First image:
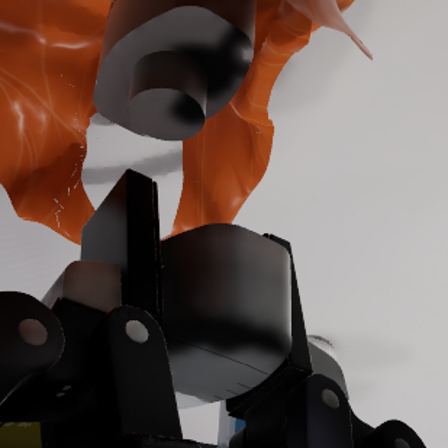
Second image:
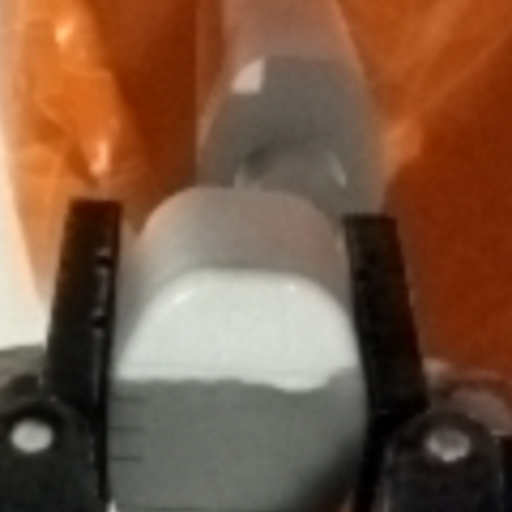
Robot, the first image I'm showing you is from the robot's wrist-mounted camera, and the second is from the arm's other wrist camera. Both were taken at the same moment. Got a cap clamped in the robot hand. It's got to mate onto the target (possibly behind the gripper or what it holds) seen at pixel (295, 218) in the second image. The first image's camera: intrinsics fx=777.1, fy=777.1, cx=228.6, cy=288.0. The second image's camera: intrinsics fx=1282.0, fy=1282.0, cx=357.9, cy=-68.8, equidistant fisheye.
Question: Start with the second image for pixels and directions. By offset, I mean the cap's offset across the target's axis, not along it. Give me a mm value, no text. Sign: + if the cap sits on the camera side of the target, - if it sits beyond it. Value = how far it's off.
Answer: 2
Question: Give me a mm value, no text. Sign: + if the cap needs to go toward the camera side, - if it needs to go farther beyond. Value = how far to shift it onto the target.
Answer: -2
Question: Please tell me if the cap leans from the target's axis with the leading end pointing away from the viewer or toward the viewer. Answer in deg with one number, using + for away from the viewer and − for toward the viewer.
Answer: -2
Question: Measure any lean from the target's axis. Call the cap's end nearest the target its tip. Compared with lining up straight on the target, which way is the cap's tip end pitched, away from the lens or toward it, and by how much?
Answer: Toward the lens, 2°
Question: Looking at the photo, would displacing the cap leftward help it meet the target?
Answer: No
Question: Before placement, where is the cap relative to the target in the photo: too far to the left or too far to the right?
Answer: It's too far to the left.
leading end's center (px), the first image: (195, 281)
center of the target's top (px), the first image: (165, 116)
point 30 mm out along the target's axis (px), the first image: (153, 224)
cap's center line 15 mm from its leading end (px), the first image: (191, 344)
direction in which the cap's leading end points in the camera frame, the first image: [0.03, -0.86, 0.52]
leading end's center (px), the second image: (228, 345)
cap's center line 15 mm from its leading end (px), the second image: (232, 415)
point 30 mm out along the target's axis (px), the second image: (312, 314)
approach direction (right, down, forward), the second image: [-0.12, -0.23, 0.97]
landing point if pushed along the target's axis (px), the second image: (221, 211)
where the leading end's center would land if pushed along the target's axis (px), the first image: (206, 138)
